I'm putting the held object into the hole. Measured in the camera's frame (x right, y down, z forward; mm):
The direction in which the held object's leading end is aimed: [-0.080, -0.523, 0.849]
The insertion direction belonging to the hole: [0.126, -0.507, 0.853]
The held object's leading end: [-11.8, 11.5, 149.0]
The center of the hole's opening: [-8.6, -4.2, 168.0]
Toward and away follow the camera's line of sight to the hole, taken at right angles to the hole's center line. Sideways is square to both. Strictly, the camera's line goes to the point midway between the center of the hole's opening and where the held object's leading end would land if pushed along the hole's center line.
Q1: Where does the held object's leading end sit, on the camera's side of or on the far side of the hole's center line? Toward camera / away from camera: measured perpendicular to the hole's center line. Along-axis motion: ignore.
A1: far side
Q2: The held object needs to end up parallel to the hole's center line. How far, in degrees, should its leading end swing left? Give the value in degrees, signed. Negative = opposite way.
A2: -12
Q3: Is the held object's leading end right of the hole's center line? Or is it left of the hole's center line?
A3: right
